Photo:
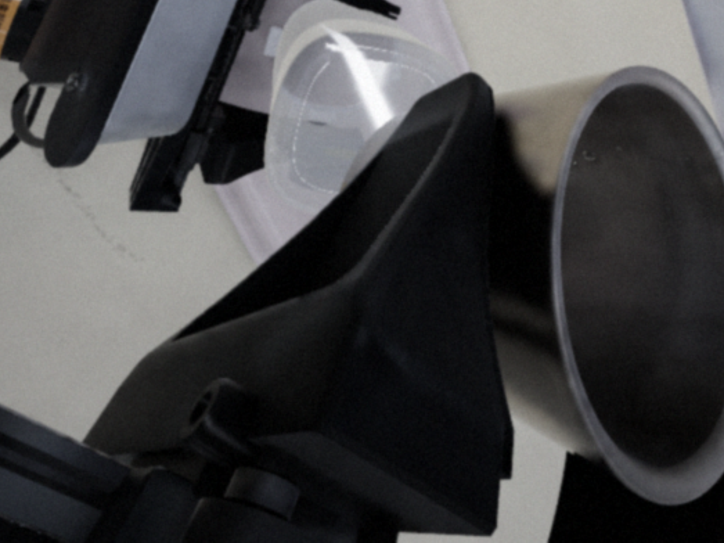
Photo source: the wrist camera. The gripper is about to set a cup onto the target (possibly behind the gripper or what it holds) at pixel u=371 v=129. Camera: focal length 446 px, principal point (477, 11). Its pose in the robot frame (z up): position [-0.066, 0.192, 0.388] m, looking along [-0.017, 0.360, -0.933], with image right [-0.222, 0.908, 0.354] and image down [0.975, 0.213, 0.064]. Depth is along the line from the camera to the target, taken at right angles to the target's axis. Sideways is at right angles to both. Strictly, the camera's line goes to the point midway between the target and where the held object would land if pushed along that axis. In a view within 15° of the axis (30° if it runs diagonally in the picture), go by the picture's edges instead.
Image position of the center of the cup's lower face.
(438, 216)
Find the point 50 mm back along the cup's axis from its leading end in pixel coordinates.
(557, 232)
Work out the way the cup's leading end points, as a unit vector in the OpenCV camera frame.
[-0.63, 0.26, 0.73]
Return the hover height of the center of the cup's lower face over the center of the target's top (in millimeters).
20.0 mm
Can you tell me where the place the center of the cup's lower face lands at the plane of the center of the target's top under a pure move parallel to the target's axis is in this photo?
(423, 188)
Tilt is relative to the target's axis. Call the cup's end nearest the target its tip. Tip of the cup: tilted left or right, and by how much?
Left by 26°
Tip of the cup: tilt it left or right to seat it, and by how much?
Right by 26°
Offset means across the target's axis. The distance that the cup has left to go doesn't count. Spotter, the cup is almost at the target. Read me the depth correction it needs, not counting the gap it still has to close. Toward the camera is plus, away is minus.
+29.1 mm
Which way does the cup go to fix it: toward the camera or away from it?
Toward the camera, 29.1 mm.
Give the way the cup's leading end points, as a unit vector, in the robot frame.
[0.38, -0.25, -0.89]
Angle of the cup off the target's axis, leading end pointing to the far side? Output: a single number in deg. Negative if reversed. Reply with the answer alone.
+9
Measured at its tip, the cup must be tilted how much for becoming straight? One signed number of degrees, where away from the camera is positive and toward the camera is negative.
-9°
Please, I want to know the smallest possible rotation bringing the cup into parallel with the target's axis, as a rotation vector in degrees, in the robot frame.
[15, 22, 0]
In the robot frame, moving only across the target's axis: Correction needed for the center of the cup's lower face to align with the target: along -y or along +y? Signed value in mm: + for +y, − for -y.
-23.2
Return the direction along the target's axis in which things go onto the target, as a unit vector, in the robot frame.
[0.00, 0.00, -1.00]
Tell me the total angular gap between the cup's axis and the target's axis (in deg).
27 degrees
